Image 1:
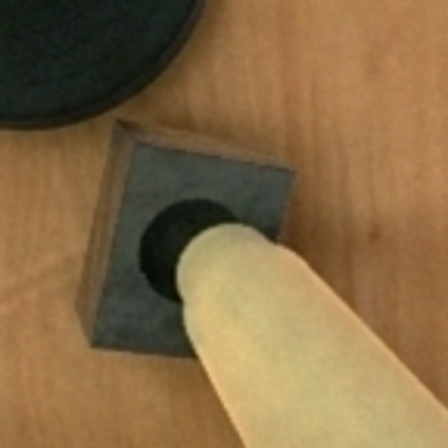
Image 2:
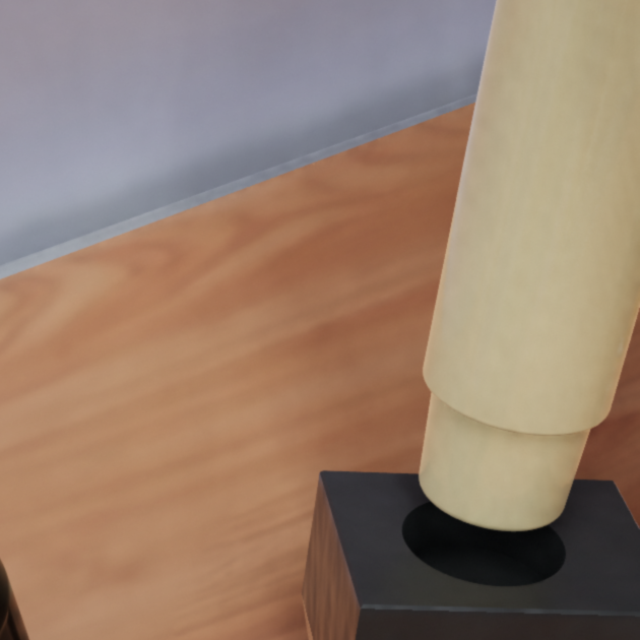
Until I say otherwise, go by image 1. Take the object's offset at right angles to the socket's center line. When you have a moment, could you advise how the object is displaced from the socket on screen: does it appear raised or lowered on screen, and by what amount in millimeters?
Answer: Lowered, 4.2 mm
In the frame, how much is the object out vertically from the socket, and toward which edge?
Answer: 4.2 mm, toward the bottom edge
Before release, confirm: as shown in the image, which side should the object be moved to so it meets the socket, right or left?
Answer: Left
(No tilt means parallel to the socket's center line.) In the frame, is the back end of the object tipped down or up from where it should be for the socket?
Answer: down
